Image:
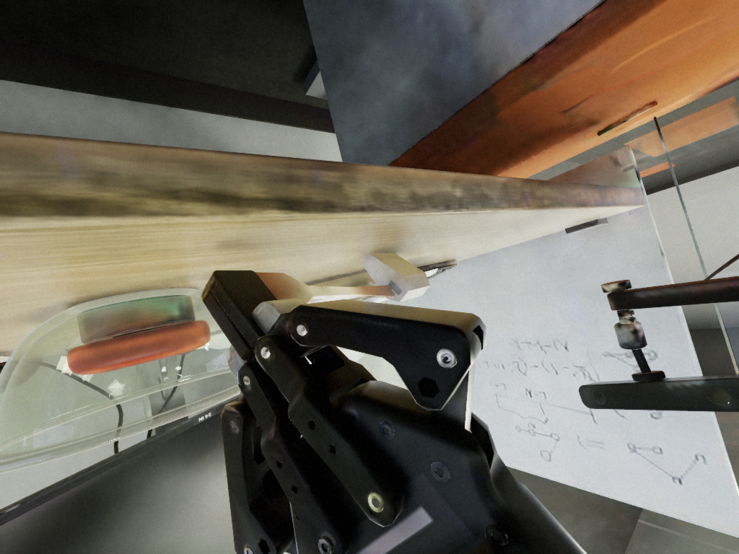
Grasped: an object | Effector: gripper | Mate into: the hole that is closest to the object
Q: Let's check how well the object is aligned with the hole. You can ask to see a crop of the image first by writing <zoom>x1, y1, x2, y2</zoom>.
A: <zoom>320, 260, 420, 360</zoom>
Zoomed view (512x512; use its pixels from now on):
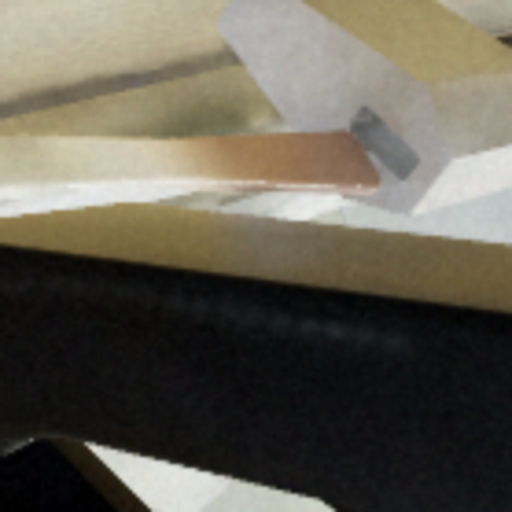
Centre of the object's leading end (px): (364, 162)
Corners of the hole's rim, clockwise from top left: (363, 102), (422, 159), (403, 183), (345, 126)
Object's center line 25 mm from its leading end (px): (291, 163)
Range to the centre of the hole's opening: 26.9 cm
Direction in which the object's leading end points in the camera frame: [0.50, 0.04, 0.86]
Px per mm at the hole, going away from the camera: 5.2
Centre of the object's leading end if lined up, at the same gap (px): (371, 145)
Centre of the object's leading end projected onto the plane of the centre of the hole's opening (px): (376, 159)
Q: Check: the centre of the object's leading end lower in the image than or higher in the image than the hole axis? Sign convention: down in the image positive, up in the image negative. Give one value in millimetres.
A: +2
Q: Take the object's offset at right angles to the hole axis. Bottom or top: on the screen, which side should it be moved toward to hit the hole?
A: top
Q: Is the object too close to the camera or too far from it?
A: Too far
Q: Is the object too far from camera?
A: Yes
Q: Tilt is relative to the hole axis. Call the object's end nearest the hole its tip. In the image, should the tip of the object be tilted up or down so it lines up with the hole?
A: up
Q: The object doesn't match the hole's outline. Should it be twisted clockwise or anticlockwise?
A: anticlockwise
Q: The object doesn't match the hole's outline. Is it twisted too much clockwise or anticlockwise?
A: clockwise
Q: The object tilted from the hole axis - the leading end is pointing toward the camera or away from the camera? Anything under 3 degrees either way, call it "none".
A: Away
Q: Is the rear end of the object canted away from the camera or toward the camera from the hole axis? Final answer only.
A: Toward
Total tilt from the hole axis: 7 degrees
